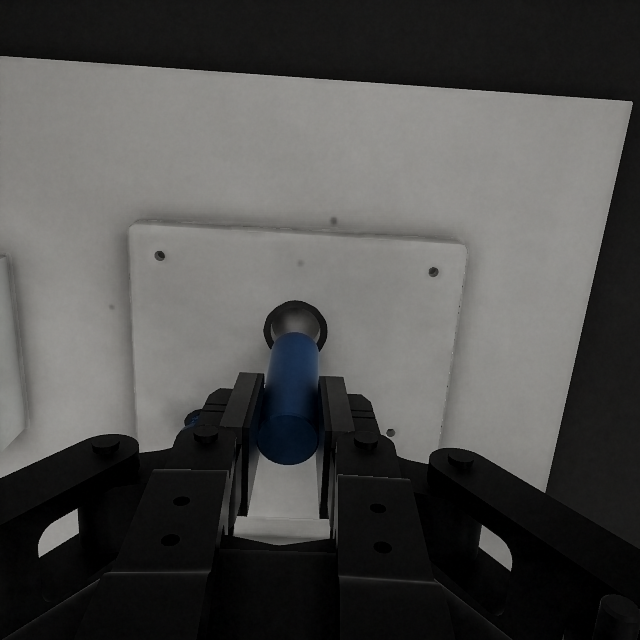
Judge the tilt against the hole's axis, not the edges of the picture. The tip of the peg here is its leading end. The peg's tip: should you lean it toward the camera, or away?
away

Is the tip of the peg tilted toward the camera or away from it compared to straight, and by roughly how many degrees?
Toward the camera, 4.3°

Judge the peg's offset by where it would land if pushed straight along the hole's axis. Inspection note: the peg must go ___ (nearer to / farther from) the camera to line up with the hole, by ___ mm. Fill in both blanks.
Nearer to, 5.2 mm

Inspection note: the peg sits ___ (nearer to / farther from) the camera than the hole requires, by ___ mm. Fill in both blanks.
Farther from, 5.2 mm
